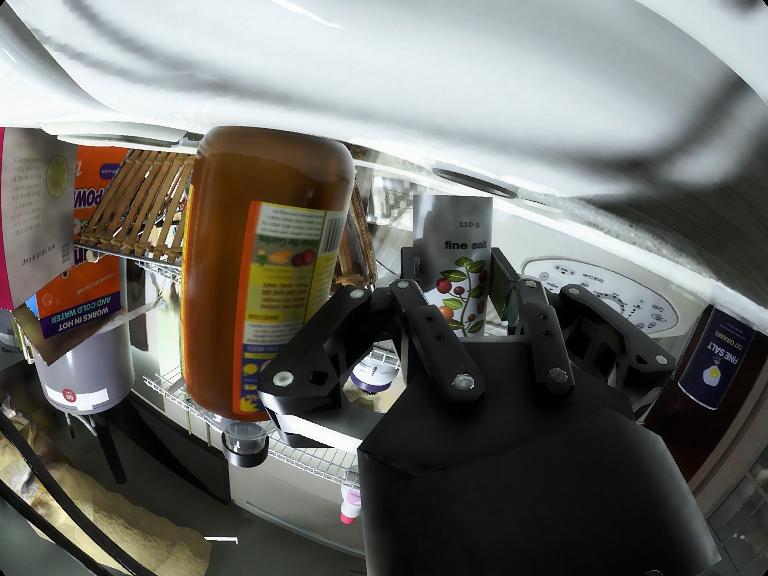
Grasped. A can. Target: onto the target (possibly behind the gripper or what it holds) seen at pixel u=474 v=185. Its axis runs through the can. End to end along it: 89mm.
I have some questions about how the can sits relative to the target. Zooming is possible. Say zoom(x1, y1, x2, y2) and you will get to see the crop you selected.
zoom(370, 120, 570, 320)
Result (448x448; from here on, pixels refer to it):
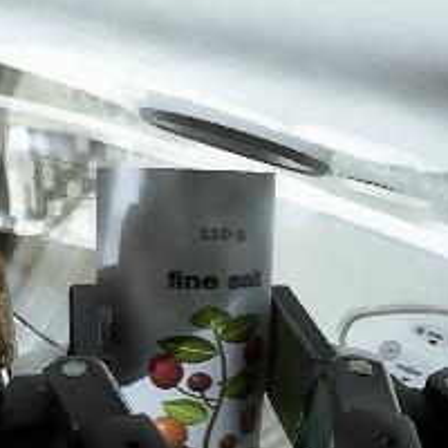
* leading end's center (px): [186, 168]
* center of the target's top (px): [233, 146]
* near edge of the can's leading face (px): [184, 168]
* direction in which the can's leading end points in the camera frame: [-0.01, -0.96, -0.28]
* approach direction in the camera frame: [0.26, -0.92, -0.30]
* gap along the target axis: 7 mm
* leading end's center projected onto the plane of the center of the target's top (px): [194, 139]

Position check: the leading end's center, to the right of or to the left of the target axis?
left

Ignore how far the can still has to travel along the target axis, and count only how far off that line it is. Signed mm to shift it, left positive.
-8 mm

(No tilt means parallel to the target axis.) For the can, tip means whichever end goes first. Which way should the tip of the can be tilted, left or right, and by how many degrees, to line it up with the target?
Right, 16 degrees

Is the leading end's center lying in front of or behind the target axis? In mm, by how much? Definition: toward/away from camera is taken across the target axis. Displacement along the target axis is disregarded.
Can't tell exactly from this view: probably between 10 mm behind and 35 mm behind. A closer look or another angle would help.
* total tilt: 16°
